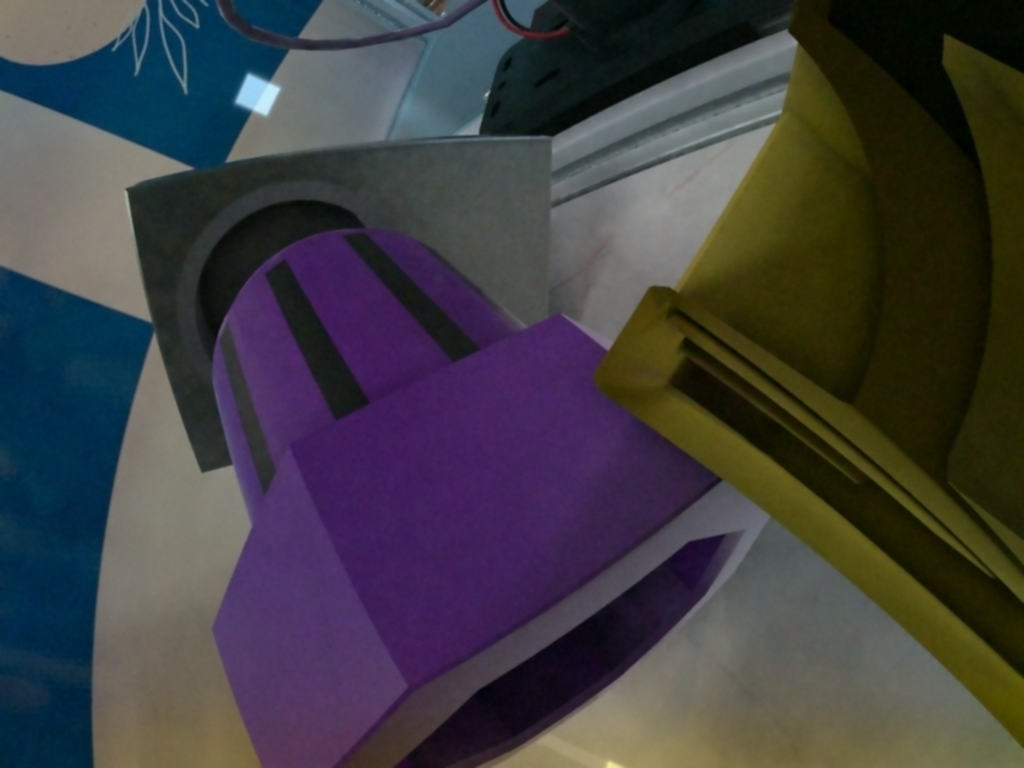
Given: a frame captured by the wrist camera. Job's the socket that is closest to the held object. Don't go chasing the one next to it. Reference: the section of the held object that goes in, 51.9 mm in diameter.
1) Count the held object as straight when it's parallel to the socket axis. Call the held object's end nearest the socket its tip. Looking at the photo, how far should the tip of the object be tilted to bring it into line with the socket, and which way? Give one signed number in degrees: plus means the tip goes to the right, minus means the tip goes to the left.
3°

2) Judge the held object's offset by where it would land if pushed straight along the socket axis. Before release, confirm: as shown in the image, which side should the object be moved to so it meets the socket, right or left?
Left

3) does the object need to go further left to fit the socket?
yes

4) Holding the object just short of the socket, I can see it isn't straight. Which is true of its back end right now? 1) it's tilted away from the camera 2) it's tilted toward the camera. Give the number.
1

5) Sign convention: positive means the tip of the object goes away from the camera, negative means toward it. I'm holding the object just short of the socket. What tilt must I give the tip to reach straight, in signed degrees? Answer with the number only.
12

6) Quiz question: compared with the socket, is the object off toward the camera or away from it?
Toward it

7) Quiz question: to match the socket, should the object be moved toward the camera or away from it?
Away from it
